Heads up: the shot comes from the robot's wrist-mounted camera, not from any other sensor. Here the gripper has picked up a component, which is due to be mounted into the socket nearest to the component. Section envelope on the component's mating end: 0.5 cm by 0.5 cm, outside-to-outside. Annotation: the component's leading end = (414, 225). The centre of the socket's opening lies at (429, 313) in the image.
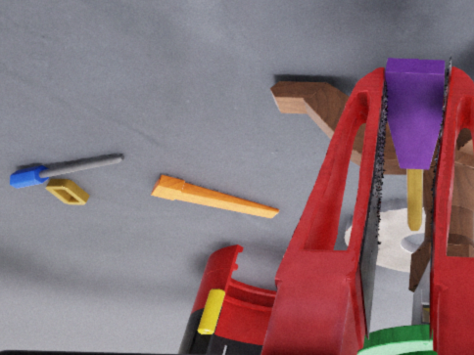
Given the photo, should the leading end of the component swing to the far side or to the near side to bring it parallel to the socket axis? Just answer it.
Far side

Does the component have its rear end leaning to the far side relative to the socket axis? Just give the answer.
Yes

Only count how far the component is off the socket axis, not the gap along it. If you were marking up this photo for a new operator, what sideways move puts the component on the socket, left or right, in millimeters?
Right, 2.8 mm

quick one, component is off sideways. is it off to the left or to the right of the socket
to the left

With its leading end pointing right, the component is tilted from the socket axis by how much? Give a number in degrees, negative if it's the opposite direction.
-3

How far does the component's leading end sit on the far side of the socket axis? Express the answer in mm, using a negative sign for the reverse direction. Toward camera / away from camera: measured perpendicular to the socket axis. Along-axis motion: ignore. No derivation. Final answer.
+18.2

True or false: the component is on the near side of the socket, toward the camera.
False

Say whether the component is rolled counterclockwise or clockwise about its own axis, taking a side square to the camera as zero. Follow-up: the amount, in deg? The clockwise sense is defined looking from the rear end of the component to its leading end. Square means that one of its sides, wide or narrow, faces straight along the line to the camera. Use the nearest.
4° clockwise

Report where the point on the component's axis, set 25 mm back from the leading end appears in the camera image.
(415, 179)

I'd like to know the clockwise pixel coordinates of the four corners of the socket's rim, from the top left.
(422, 304), (438, 304), (437, 322), (421, 321)

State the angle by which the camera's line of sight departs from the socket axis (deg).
14

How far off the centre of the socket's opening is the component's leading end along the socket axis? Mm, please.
Can't tell exactly when looking along the axis: probably 24 to 48 mm. A side view would settle it.

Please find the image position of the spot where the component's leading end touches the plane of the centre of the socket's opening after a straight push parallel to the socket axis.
(418, 262)
